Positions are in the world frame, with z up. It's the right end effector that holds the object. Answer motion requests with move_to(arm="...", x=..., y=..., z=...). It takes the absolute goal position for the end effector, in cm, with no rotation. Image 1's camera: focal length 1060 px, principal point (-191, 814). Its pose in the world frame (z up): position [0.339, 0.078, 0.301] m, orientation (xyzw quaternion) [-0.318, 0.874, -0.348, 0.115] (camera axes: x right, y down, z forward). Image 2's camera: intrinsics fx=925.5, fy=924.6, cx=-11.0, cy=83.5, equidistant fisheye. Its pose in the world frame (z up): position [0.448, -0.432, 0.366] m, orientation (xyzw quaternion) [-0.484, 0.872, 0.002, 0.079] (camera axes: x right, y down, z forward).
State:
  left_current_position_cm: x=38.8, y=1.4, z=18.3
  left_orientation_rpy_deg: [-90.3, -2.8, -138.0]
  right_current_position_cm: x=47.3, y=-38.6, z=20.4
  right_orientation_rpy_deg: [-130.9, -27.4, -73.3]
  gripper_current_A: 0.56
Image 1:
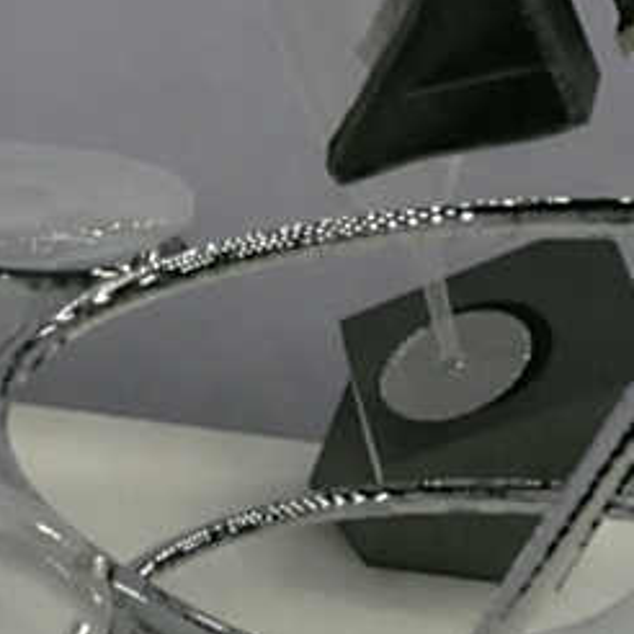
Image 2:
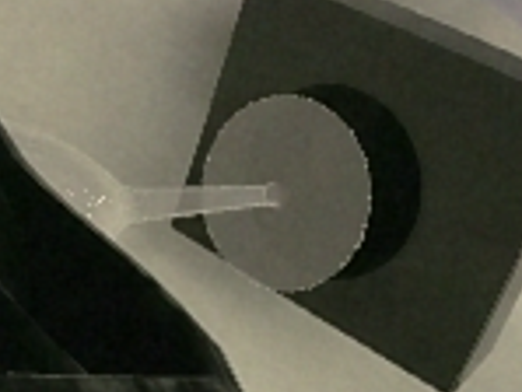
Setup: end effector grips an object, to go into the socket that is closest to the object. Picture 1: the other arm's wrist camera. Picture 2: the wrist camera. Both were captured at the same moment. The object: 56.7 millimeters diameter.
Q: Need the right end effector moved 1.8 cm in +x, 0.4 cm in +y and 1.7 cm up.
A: move_to(arm="right", x=49.1, y=-38.2, z=22.1)
